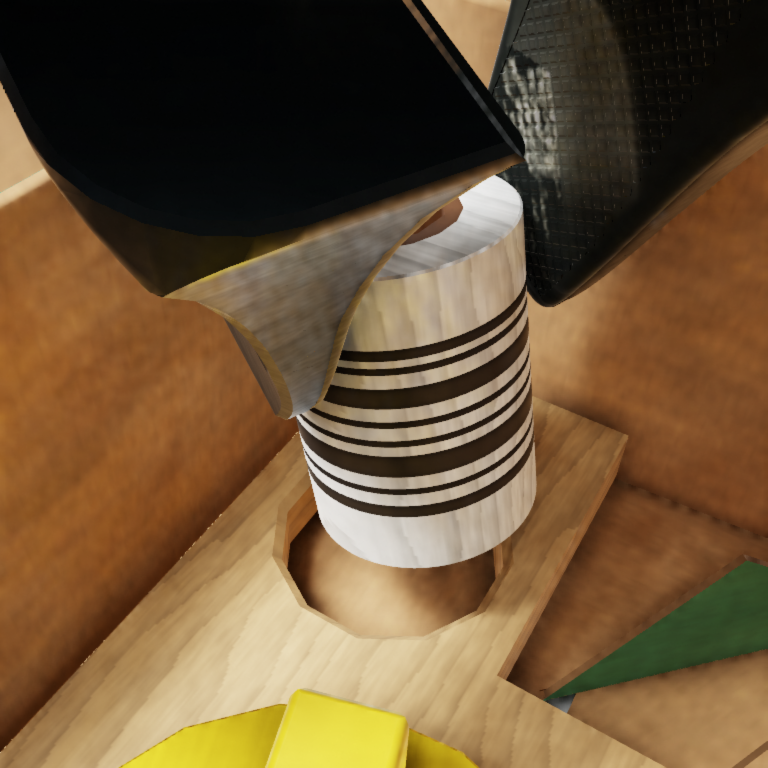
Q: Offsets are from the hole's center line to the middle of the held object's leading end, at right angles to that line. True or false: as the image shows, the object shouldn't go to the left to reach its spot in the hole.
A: False
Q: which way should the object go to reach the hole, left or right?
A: left
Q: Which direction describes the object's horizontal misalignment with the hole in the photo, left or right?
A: Right
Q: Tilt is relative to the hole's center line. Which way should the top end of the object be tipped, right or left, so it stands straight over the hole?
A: It should be tipped right.
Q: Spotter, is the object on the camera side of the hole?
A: Yes
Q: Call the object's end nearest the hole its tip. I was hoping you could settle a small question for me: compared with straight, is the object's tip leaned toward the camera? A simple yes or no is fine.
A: Yes
